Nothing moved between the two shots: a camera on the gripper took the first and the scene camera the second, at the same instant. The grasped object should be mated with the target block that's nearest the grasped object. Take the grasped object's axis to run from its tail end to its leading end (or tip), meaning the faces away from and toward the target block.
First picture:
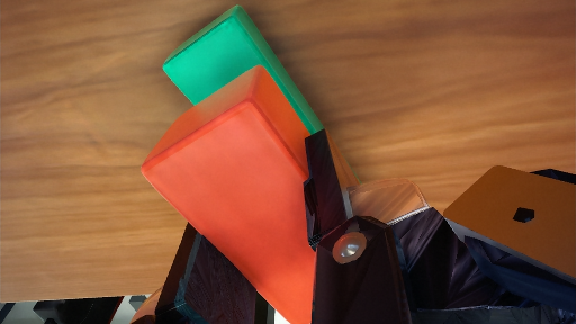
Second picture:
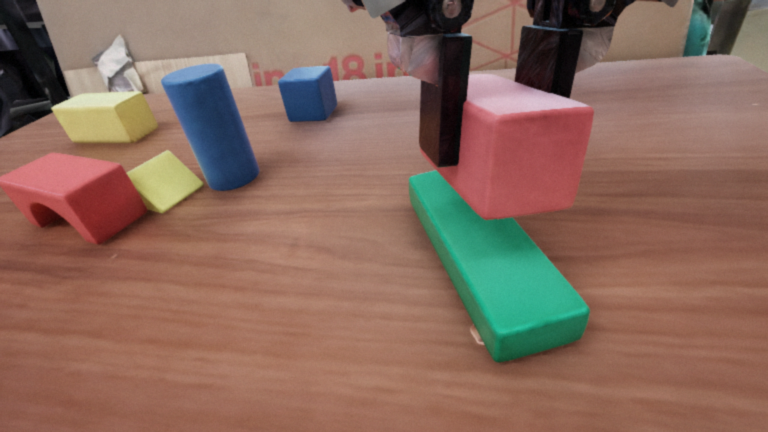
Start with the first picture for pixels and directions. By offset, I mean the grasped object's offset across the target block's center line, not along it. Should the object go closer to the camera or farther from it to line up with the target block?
Farther
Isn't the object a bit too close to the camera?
Yes
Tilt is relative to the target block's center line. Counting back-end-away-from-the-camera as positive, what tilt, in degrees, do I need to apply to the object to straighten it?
9.9 degrees
